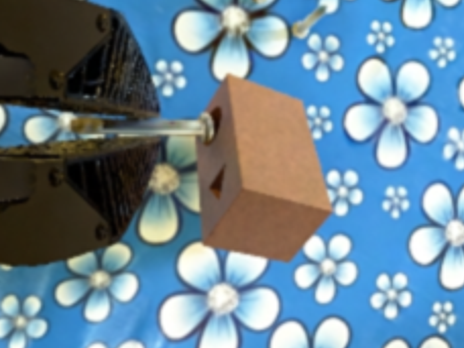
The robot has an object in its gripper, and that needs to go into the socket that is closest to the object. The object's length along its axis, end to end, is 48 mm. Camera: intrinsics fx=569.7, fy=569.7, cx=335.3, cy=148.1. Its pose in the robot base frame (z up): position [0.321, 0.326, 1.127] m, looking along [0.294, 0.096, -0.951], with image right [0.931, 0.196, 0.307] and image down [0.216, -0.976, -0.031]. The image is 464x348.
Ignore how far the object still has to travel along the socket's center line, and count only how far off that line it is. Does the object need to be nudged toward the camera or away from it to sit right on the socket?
Away from it
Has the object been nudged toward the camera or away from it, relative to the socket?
Toward it
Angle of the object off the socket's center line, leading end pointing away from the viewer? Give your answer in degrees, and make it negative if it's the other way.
3
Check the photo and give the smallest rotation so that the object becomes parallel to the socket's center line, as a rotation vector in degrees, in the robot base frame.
[-4, -1, -15]
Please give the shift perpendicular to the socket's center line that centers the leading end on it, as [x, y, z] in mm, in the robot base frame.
[-1.9, 1.9, -8.0]
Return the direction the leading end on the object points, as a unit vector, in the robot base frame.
[0.94, 0.22, -0.27]
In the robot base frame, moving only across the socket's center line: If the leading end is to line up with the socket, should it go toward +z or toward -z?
-z
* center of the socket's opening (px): [212, 126]
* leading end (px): [210, 128]
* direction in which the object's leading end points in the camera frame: [0.83, 0.00, 0.55]
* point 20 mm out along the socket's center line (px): [162, 110]
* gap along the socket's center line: 3 mm
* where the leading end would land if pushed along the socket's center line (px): [218, 130]
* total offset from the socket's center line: 8 mm
